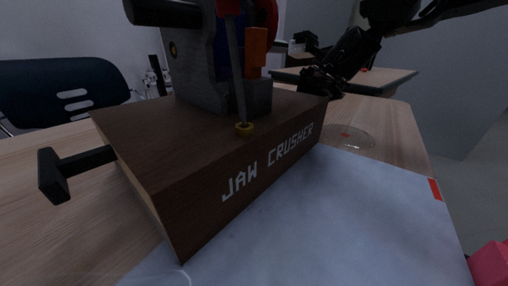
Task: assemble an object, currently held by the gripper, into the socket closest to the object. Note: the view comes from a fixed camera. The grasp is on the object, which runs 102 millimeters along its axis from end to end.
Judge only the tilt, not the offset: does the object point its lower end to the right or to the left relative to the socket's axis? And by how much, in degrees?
Right, 6.6°
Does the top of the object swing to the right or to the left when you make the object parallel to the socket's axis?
Right
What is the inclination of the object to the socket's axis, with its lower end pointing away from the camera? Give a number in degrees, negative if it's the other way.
-5.9
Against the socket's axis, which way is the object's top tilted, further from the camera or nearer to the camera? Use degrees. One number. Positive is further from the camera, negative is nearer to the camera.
5.9
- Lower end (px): (244, 124)
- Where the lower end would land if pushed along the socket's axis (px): (244, 126)
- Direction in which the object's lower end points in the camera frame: [0.11, 0.90, 0.43]
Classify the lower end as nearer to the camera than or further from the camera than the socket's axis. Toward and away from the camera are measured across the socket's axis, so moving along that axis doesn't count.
Nearer
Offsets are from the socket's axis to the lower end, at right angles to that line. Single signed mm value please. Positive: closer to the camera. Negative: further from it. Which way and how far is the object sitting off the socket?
3.2
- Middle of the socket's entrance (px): (244, 125)
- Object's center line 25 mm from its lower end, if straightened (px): (243, 93)
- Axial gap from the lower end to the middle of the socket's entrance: 2.6 mm
